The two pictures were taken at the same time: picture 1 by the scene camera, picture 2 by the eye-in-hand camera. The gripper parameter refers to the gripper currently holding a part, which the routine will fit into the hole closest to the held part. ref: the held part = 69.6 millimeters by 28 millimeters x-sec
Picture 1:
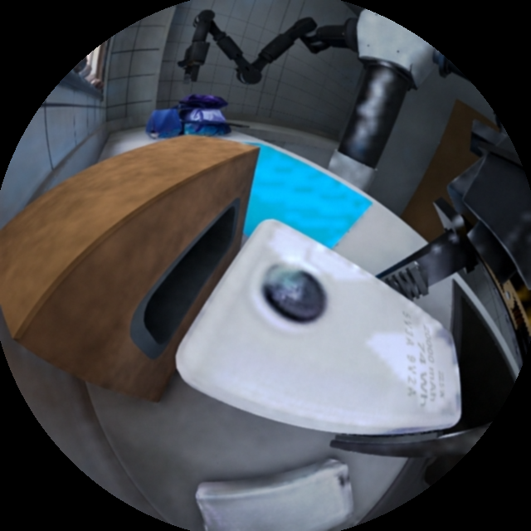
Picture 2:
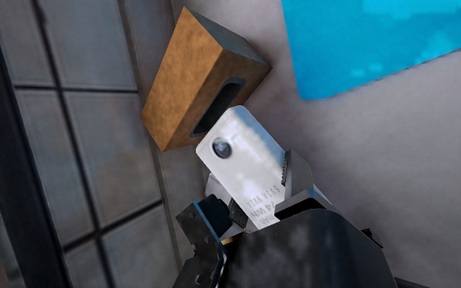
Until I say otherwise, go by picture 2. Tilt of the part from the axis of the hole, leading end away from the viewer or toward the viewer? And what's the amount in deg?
Toward, 8°
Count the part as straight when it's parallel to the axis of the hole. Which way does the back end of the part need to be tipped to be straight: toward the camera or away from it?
The back end needs to be tipped toward the camera.
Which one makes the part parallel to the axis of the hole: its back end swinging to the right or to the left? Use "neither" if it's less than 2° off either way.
Left
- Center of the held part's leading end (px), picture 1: (222,283)
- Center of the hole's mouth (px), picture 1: (200,265)
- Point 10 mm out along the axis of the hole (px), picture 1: (221,274)
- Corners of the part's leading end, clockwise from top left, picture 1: (262,216), (248,250), (176,368), (168,356)
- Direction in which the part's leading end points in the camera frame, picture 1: [-0.89, -0.46, -0.03]
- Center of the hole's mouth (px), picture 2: (215,110)
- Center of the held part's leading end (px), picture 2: (215,127)
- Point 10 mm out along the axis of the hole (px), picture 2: (221,118)
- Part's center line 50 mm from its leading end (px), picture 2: (248,165)
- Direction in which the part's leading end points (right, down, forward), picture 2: [-0.65, -0.76, 0.11]
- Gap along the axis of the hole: 13.9 mm
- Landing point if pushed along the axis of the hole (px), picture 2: (207,117)
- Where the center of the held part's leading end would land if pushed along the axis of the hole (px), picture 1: (188,269)
